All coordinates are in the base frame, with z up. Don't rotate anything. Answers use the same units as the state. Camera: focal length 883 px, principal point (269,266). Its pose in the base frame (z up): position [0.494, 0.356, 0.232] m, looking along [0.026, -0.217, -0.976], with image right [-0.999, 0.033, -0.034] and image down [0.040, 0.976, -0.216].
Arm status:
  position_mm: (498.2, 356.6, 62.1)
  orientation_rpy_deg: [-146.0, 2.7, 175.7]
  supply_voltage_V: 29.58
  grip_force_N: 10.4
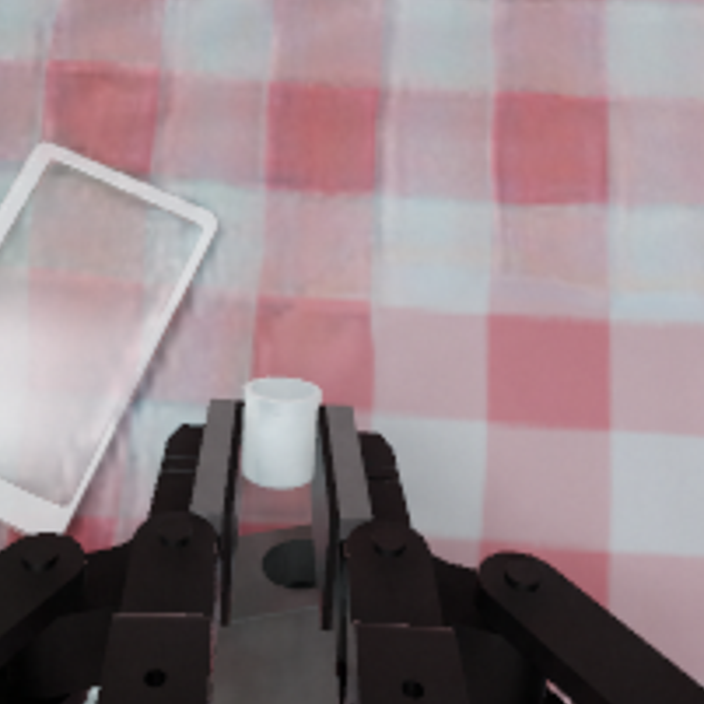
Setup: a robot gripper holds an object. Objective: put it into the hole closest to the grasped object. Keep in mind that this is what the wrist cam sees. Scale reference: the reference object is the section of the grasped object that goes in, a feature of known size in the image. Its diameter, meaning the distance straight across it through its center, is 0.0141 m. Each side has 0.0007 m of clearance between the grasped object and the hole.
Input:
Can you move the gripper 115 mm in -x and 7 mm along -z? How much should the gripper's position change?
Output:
(-115.0, 0.0, -7.0)
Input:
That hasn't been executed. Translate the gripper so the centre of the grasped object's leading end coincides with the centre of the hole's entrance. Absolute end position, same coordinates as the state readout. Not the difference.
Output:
(494.5, 373.7, 55.0)
